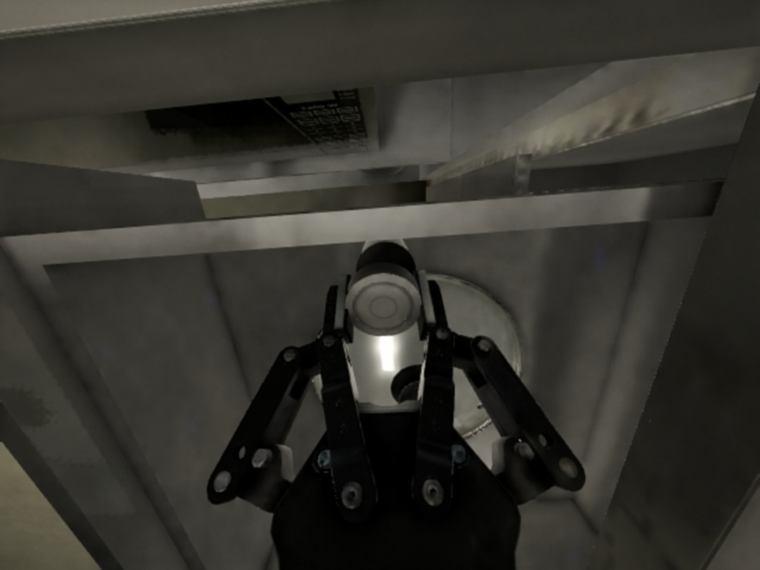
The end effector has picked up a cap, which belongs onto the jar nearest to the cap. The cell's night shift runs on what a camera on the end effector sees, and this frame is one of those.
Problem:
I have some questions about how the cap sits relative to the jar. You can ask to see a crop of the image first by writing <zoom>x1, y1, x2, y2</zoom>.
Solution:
<zoom>330, 190, 480, 340</zoom>
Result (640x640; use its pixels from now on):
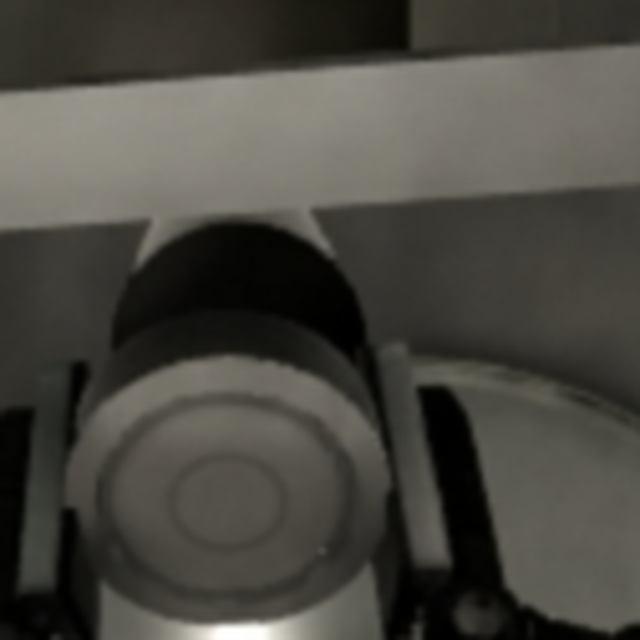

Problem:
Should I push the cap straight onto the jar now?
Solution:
Not yet. Tilt the cap's tail end 12 deg closer to the camera, pivoting on its leading end. Shift the cap 2.2 mm right and 5.6 mm closer to the camera. Then push it straight on.
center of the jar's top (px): (238, 350)
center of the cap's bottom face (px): (226, 447)
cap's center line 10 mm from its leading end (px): (227, 491)
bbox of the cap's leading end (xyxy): [74, 309, 377, 566]
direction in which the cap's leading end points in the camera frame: [0.00, -0.51, 0.86]
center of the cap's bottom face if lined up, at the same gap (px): (241, 407)
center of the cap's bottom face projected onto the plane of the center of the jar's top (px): (225, 384)
